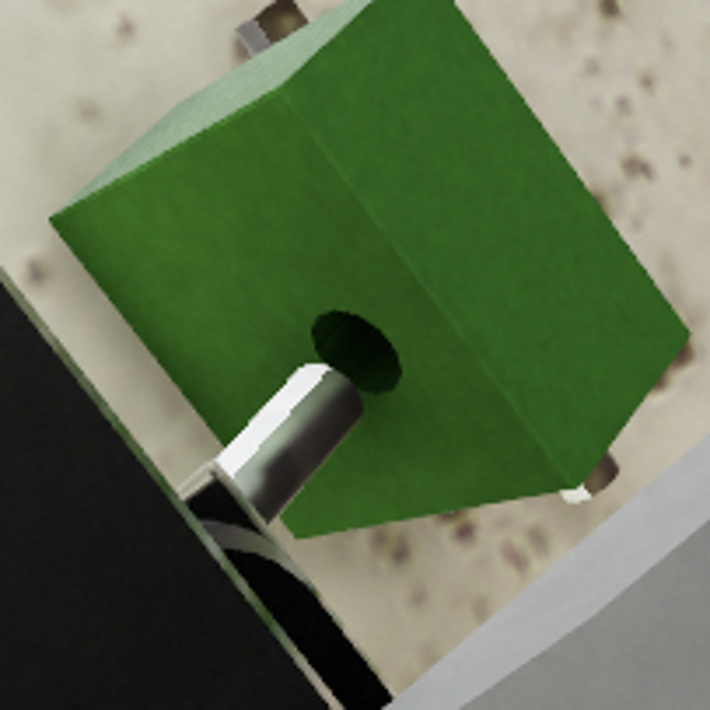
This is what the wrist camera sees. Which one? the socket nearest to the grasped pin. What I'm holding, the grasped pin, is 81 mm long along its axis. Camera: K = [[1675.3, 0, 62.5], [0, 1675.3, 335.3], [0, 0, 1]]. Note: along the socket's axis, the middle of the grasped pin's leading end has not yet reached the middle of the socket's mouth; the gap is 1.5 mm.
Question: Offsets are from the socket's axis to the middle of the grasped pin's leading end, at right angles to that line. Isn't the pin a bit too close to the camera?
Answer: No
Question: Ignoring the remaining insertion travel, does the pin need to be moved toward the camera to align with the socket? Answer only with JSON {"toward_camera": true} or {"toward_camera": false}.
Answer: {"toward_camera": true}
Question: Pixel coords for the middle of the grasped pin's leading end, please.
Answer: (329, 395)
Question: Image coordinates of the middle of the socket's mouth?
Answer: (355, 352)
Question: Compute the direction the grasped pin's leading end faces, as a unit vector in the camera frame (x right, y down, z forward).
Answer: [0.60, -0.56, 0.57]
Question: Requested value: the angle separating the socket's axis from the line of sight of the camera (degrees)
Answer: 53 degrees
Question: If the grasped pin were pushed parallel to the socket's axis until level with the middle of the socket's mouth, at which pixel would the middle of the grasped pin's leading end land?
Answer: (336, 387)
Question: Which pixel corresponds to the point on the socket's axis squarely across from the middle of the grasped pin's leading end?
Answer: (348, 360)
